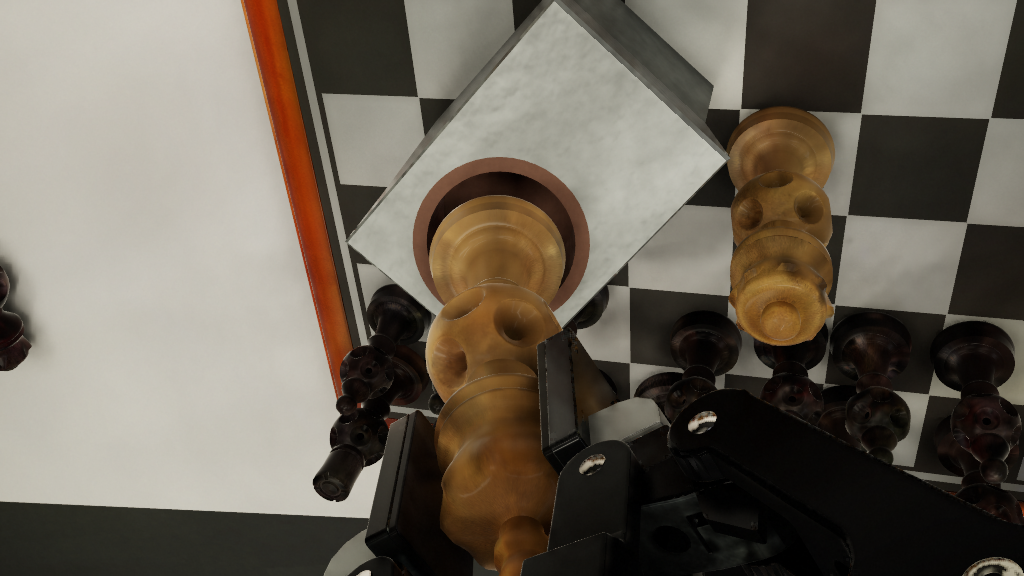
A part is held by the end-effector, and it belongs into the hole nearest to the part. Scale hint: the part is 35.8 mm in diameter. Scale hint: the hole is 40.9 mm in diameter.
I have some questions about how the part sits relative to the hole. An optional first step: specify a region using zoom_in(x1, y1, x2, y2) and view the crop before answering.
zoom_in(240, 70, 710, 540)
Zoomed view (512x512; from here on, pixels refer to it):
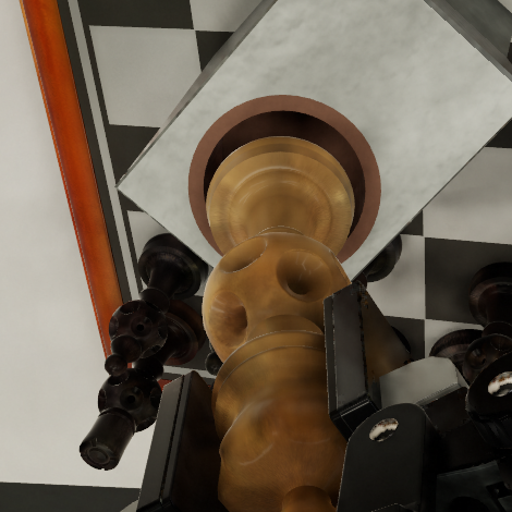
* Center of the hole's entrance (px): (284, 190)
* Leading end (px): (280, 202)
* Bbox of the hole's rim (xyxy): [203, 111, 365, 265]
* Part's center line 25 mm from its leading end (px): (280, 250)
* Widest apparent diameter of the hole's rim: 162 px
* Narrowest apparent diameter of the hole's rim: 154 px
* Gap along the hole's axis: 9.5 mm
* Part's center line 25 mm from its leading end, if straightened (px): (271, 236)
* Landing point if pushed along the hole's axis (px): (283, 191)
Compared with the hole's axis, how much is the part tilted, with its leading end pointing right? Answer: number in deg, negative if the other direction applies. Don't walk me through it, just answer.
-6
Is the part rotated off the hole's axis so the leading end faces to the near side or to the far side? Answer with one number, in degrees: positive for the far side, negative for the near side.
-6
